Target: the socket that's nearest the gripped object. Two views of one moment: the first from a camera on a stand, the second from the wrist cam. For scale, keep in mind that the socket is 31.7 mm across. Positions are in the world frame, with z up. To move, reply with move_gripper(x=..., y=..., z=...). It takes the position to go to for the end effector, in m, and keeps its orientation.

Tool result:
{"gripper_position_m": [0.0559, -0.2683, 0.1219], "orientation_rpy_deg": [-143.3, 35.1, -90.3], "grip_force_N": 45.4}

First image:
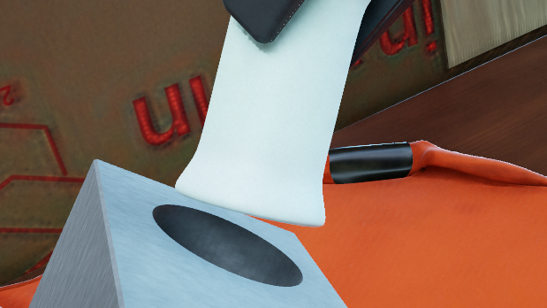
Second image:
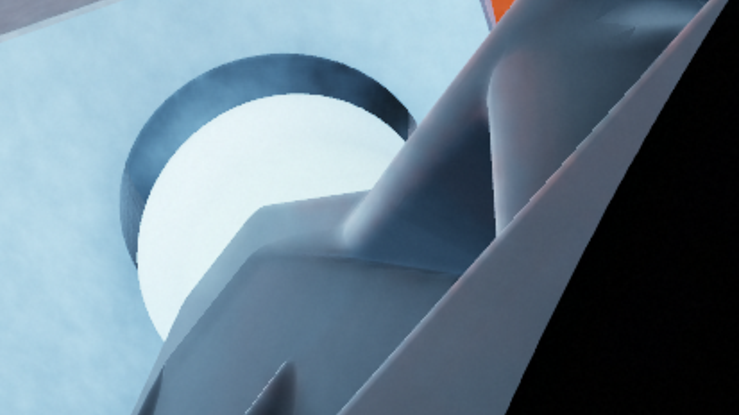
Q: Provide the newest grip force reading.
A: 45.4 N
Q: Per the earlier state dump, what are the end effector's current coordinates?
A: [0.0559, -0.2683, 0.1219]
